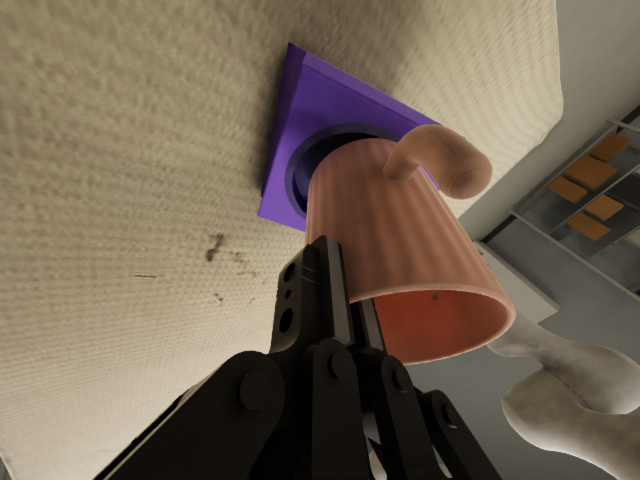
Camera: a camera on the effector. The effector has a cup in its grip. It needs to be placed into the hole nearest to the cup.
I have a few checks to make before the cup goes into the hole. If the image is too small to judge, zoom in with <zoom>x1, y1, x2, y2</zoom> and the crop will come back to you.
<zoom>200, 20, 560, 380</zoom>
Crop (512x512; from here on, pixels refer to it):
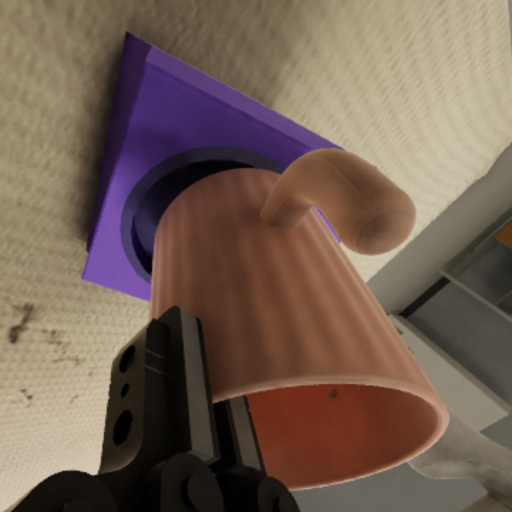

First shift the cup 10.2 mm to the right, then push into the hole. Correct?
Not yet. That move goes the wrong way. Tilt the cup's rear end 5° to the left, pivoting on its leading end. Shift the cup 10.2 mm to the left. Then guide it straight in.
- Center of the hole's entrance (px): (211, 241)
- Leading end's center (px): (232, 244)
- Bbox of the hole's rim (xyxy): [131, 159, 297, 296]
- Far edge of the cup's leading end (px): (234, 298)
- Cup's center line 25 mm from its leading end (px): (241, 279)
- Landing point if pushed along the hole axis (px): (232, 237)
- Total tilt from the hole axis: 5°
